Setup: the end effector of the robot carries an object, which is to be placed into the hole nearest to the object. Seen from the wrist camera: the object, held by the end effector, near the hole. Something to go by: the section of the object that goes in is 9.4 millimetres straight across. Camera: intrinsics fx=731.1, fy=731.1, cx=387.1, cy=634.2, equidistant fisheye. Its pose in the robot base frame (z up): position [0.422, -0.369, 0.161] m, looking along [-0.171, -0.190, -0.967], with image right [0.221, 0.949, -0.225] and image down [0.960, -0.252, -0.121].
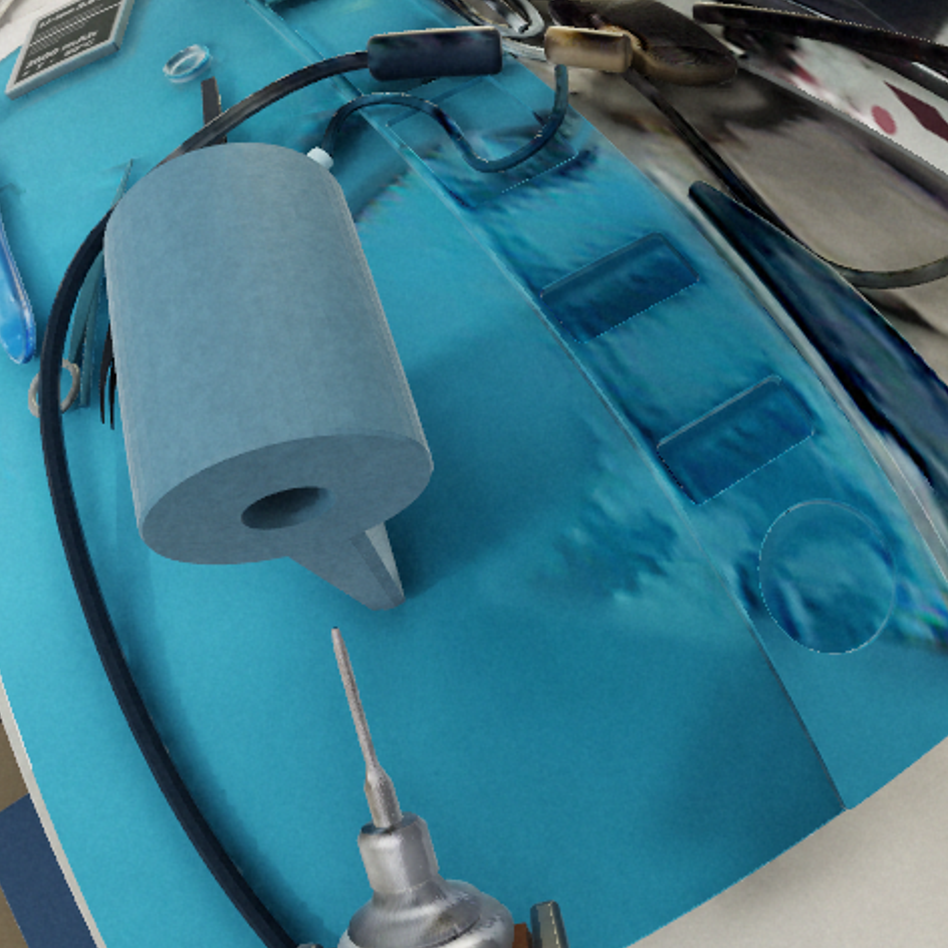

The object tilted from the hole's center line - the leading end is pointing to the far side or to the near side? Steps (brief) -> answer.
If it were straight, the object would be seen about 78° from end-on
It's seen about 92° from end-on
Its back end leans 92 - 78 = 14° to the far side, so its leading end points to the near side
=> near side
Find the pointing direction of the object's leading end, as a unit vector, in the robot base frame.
[-0.97, 0.01, 0.23]
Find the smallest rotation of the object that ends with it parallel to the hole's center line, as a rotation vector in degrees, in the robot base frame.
[1, -14, 3]
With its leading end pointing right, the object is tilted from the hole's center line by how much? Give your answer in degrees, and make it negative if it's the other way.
-1
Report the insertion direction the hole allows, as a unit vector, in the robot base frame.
[-1.00, -0.04, 0.00]
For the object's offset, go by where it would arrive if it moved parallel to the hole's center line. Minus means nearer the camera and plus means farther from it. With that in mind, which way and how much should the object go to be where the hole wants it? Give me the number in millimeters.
-3.6 mm
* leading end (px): (334, 626)
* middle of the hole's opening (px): (288, 509)
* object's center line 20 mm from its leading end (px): (376, 777)
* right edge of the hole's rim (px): (336, 497)
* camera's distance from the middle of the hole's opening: 9.2 cm
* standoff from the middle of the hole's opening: 15.3 mm
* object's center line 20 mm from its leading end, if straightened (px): (375, 783)
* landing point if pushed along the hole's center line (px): (306, 515)
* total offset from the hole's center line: 4.1 mm
